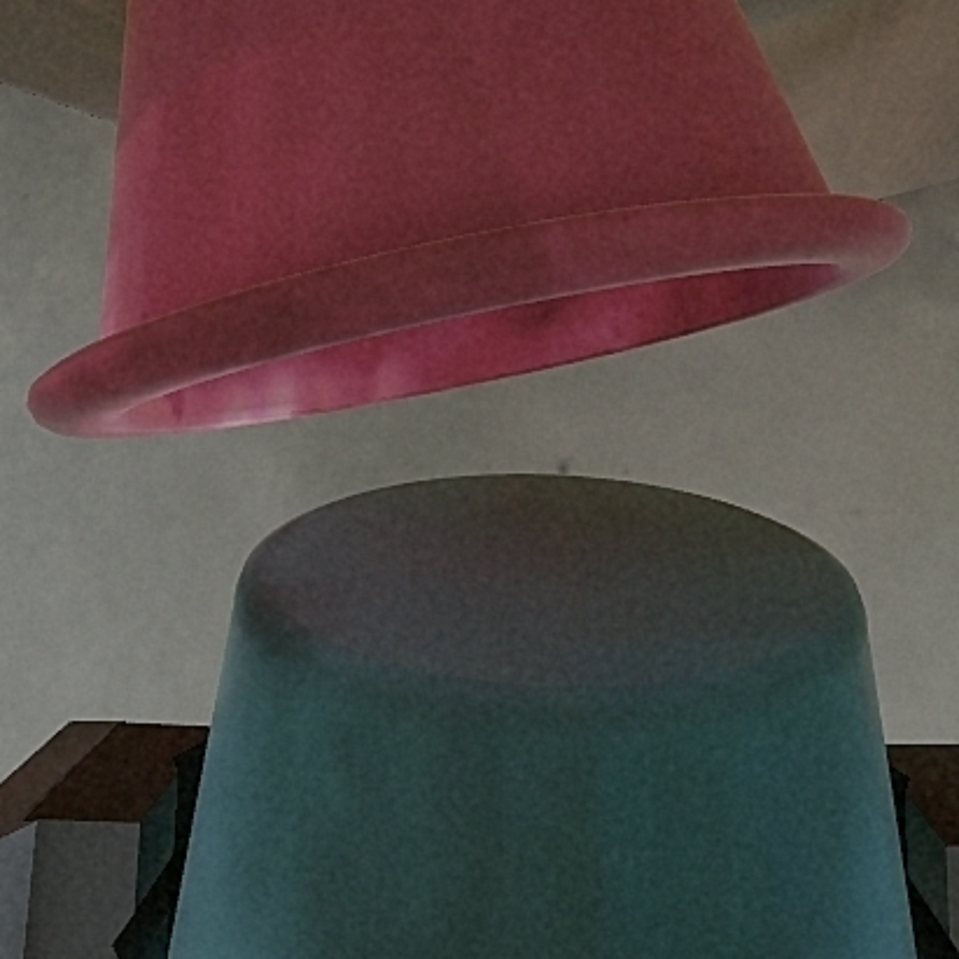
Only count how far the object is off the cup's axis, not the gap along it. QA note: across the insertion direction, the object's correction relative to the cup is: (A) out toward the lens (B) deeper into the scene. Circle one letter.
A
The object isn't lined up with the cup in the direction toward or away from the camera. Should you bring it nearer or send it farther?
Nearer
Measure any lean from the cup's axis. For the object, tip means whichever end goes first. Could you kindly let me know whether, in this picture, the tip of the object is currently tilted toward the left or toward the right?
The tip is tilted toward the right.
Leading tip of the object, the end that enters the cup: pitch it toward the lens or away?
Away
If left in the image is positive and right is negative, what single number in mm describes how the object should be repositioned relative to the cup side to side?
+1 mm
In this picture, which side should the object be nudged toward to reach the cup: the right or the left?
It should be nudged toward the left.
